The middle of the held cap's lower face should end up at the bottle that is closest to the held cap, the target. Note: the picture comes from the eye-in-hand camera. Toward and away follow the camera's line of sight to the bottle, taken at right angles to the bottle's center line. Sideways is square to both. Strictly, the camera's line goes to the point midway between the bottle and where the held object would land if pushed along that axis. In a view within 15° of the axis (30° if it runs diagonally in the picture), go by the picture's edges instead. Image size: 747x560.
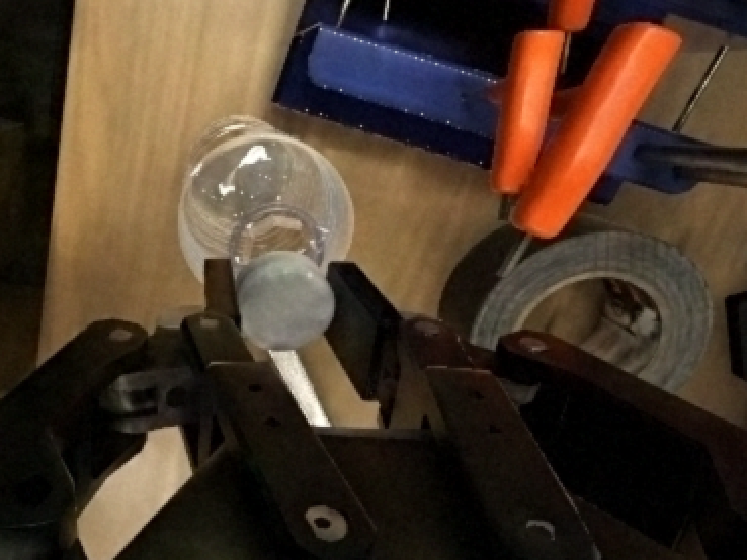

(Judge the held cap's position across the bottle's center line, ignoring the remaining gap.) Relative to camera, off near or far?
Far

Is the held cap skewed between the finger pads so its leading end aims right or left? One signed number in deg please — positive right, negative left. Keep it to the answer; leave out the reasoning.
-1

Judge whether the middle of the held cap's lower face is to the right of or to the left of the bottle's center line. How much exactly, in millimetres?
left, 4.0 mm

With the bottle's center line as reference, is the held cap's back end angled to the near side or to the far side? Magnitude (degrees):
far side, 11°

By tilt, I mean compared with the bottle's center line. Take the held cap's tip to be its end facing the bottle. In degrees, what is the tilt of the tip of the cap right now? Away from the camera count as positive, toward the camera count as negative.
-11°
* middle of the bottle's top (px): [280, 256]
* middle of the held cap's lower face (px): [278, 292]
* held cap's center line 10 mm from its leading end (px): [284, 312]
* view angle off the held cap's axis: 33°
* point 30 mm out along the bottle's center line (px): [294, 291]
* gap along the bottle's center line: 12.2 mm
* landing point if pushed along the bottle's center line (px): [273, 278]
